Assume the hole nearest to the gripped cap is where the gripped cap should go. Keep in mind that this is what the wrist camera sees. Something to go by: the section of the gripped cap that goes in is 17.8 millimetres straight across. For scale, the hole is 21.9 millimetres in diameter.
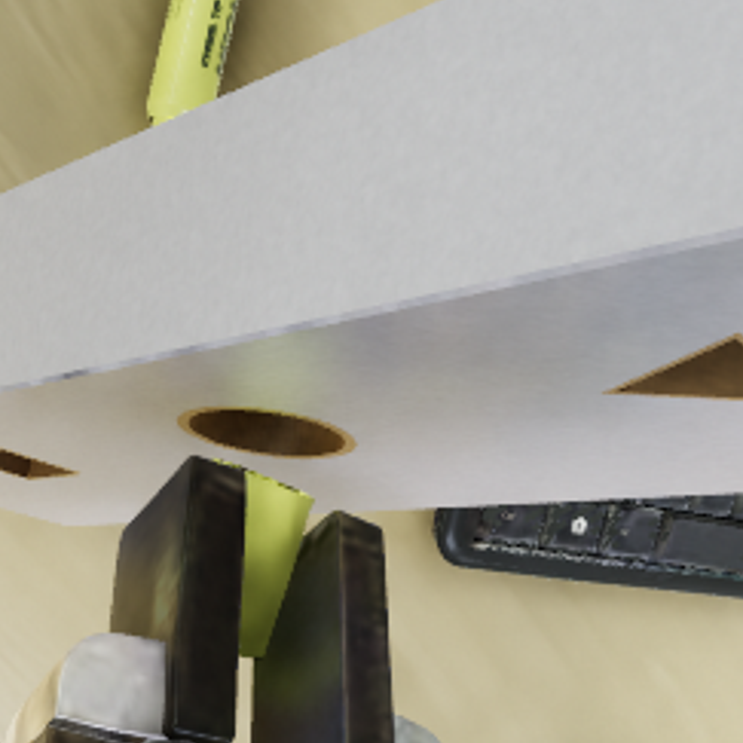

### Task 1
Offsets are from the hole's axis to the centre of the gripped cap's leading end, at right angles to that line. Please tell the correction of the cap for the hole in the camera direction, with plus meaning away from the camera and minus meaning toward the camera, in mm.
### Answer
+4.3 mm

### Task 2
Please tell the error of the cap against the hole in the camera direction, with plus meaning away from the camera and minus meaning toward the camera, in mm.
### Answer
-4.3 mm

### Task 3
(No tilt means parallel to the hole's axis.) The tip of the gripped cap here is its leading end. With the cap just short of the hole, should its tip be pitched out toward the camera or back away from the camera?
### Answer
Back away from the camera

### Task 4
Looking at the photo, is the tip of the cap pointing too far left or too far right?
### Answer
It's pointing too far right.

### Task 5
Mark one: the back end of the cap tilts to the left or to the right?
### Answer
left

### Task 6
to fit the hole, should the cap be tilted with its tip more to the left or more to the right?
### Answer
left
